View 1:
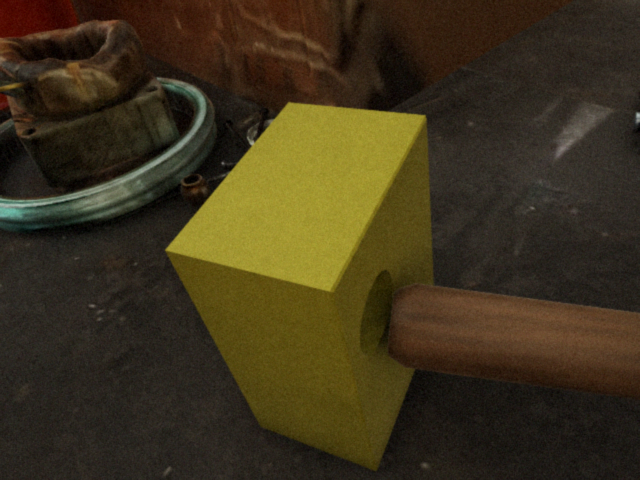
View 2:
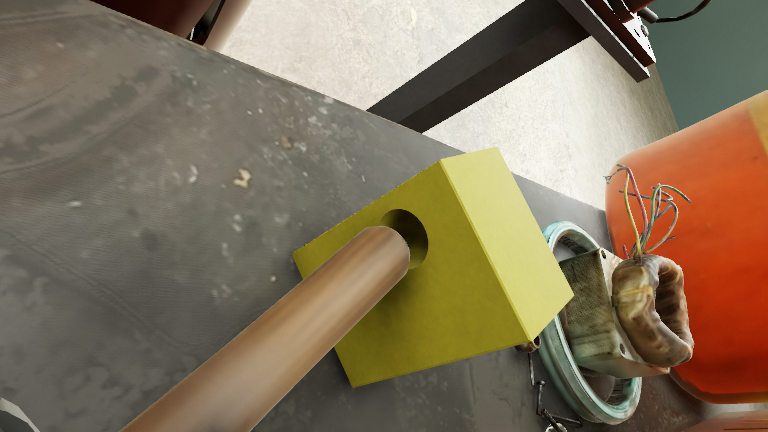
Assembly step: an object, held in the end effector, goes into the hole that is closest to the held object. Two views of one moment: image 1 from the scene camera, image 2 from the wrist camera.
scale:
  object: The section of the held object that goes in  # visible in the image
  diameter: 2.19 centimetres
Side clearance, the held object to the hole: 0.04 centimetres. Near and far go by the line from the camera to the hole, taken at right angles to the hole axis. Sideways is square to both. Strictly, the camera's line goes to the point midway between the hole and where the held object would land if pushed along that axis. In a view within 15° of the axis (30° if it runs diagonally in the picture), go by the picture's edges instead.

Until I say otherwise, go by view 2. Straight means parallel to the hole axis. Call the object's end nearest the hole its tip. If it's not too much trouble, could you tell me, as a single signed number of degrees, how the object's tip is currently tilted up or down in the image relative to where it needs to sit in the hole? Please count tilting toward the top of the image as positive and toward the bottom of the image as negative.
+15°
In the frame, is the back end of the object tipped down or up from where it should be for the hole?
down
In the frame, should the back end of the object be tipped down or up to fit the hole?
up
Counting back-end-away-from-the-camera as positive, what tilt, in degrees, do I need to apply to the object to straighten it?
-8 degrees
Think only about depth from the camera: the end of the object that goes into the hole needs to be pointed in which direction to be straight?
Away from the camera
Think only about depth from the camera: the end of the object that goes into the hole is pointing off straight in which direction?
Toward the camera
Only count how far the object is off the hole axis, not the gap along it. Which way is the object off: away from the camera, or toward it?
away
